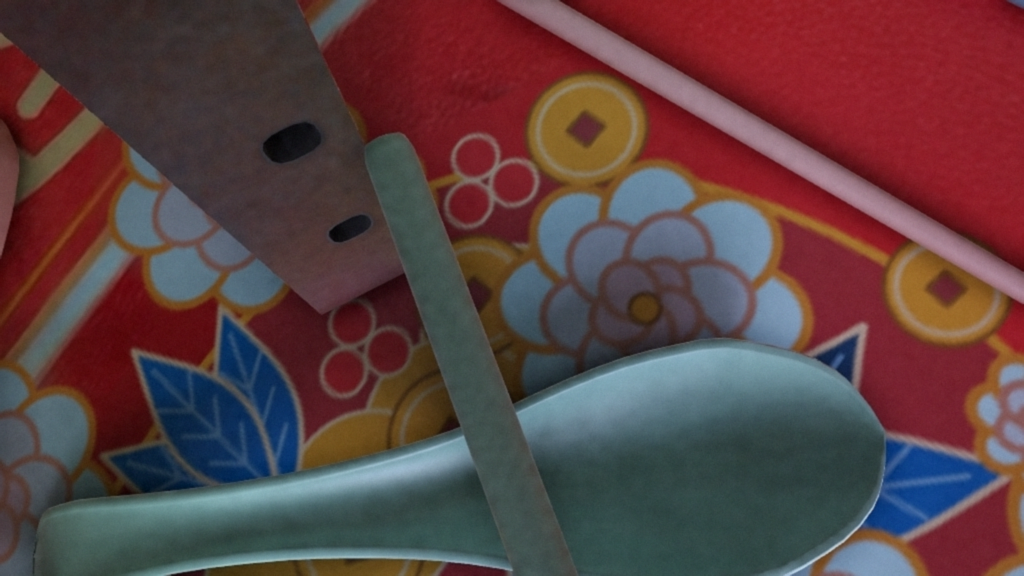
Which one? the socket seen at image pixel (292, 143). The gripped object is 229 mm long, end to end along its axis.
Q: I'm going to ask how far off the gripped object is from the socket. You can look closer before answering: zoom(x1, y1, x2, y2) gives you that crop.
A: zoom(220, 0, 540, 320)
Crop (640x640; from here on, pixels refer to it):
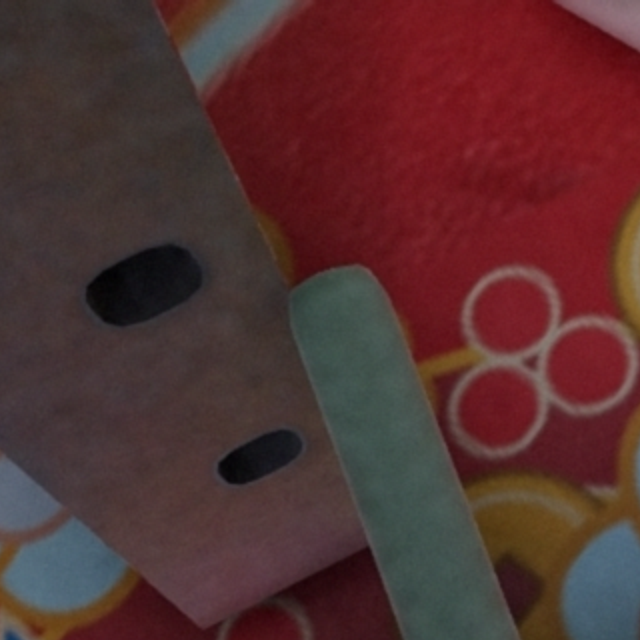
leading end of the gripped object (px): (328, 280)
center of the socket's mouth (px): (145, 286)
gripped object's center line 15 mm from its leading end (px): (412, 504)
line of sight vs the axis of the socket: 57 degrees
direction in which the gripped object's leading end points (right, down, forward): [-0.36, -0.90, 0.24]
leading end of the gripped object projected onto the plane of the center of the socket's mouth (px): (301, 229)
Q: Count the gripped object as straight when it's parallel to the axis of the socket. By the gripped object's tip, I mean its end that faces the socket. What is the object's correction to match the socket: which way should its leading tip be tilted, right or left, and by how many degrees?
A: Left, 7 degrees
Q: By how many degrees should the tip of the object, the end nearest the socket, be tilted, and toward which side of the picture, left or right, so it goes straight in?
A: 7° to the left
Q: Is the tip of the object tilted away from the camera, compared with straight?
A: No
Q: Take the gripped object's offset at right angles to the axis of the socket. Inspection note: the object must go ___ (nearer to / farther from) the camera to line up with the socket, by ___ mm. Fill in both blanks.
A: Nearer to, 2 mm
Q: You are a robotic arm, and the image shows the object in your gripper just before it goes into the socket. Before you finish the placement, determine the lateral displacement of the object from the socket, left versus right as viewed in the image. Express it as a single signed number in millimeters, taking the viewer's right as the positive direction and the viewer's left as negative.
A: +10 mm
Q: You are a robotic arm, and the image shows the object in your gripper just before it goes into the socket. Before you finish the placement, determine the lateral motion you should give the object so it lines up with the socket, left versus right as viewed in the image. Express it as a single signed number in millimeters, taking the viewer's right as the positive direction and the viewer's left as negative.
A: -10 mm
